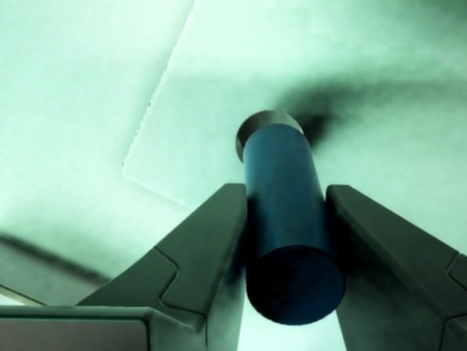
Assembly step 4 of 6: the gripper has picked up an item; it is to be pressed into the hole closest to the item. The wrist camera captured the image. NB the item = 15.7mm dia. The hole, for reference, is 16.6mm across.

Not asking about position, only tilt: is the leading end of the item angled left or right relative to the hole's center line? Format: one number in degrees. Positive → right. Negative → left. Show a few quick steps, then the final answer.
Leading end at (276, 153)
30 mm back along its center line: (286, 223)
If it were straight, that would be at (282, 197)
The difference has a component of 5.0 px right
At about 5.41 px/mm, that's 5.0 / 5.41 = 0.9 mm
Its rear end leans asin(0.9 / 30) = 2° that way, so its leading end points left
Final answer: -2
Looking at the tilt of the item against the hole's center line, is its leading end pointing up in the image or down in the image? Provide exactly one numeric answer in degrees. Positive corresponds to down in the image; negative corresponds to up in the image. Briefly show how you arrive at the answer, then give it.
Leading end at (276, 153)
30 mm back along its center line: (286, 223)
If it were straight, that would be at (282, 197)
The difference has a component of 25.9 px down in the image
At about 5.07 px/mm, that's 25.9 / 5.07 = 5.1 mm
Its rear end leans asin(5.1 / 30) = 10° that way, so its leading end points up in the image
Final answer: -10
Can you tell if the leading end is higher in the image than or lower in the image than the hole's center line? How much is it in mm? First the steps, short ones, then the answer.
Leading end at (276, 153), hole at (270, 143)
Gap along the axis ≈ 7.2 mm
Pushed straight in, it lands at (275, 145)
Its miss has a component of 2.0 px down in the image
Scale that way ≈ 3.92 px/mm
Offset = 2.0 / 3.92 = 0.5 mm
Final answer: 0.5 mm lower
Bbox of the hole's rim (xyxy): [236, 110, 304, 176]
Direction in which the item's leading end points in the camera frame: [0.01, -0.41, 0.91]
